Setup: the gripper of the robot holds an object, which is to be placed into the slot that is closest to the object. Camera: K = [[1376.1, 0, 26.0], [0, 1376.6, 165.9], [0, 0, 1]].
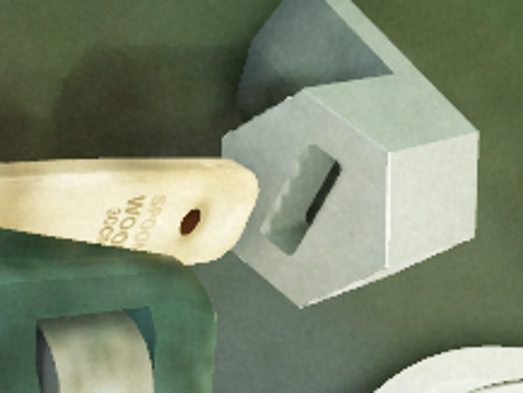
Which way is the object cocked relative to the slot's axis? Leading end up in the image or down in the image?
Down

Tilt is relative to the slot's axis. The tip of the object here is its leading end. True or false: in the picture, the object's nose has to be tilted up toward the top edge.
True

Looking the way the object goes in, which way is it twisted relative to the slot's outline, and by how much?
Counterclockwise, 8°

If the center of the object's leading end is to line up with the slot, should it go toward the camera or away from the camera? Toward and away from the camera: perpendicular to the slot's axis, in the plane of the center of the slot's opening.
Toward
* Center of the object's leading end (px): (239, 208)
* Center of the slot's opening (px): (300, 199)
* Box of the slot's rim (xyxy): [258, 139, 344, 259]
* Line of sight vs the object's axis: 35 deg
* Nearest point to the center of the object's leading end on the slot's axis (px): (294, 201)
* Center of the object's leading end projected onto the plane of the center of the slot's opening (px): (245, 206)
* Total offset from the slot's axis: 13 mm
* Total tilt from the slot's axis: 6 deg
